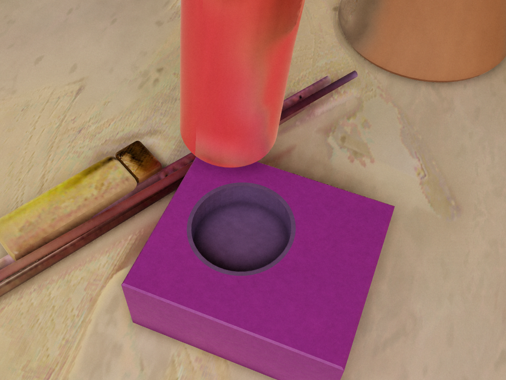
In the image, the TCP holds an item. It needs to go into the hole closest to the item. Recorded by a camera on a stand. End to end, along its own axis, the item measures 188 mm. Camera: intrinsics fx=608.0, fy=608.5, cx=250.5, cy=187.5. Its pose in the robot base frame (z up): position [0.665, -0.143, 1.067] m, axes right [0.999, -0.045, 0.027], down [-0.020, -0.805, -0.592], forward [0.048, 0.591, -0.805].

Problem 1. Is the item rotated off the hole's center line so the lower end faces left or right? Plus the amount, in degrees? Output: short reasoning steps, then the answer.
Lower end at x=228, y=129
50 mm back along its center line: x=241, y=26
If it were straight, that would be at x=228, y=22
The difference has a component of 13.3 px right
At about 3.22 px/mm, that's 13.3 / 3.22 = 4.1 mm
Its rear end leans asin(4.1 / 50) = 5° that way, so its lower end points left
=> 5° left

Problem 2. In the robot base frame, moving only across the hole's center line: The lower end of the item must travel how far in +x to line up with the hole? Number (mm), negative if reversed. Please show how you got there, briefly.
Move right ≈ 5.2 mm, along [1.00, -0.04, 0.00]
Move away from the camera ≈ -28.2 mm, along [0.04, 1.00, 0.00]
x: 5.2 × 1.0 + -28.2 × 0.04 = 4.1 mm
=> 4.1

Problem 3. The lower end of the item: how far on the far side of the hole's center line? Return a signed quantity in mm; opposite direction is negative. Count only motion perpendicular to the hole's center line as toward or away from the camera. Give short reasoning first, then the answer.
Lower end at x=228, y=129, hole at x=241, y=226
Gap along the axis ≈ 23.5 mm
Pushed straight in, it lands at x=229, y=168
Its miss has a component of 58.1 px away from the camera
Scale that way ≈ 2.06 px/mm
Offset = 58.1 / 2.06 = 28.2 mm
=> 28.2

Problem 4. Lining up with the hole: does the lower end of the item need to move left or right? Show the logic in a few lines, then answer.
Lower end at x=228, y=129, hole at x=241, y=226
Gap along the axis ≈ 23.5 mm
Pushed straight in, it lands at x=229, y=168
Its miss has a component of 13.3 px left
Scale that way ≈ 2.53 px/mm
Offset = 13.3 / 2.53 = 5.3 mm
=> Right

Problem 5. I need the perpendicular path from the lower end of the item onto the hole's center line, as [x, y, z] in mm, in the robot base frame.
[4.2, -28.4, 0.0]

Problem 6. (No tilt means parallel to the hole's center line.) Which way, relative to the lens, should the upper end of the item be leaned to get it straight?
Away from the lens
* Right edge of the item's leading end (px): x=277, y=132
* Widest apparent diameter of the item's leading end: 97 px
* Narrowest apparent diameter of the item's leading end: 75 px
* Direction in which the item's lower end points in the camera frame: [-0.11, 0.56, 0.82]
